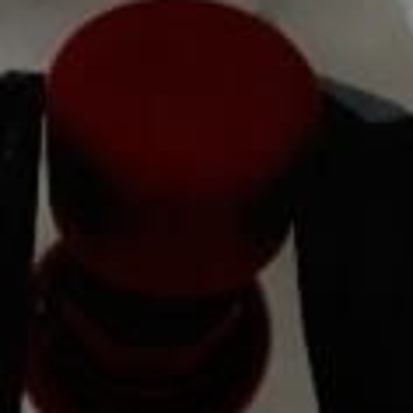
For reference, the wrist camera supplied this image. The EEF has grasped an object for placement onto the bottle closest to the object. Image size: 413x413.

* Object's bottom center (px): (172, 193)
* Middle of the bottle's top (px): (157, 254)
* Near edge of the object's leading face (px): (152, 298)
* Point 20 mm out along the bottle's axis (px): (169, 187)
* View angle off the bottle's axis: 21°
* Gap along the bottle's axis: 5.7 mm
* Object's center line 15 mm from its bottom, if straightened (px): (183, 135)
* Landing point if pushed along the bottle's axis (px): (168, 212)

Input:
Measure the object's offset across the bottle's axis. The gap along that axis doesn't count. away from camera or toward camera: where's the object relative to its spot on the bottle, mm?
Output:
away from camera, 6.1 mm

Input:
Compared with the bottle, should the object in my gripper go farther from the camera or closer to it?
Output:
It should go closer to the camera.

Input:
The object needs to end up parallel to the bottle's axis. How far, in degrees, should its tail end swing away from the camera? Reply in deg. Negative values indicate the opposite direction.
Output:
-12

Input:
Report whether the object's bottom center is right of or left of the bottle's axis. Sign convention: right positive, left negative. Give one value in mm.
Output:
0.5
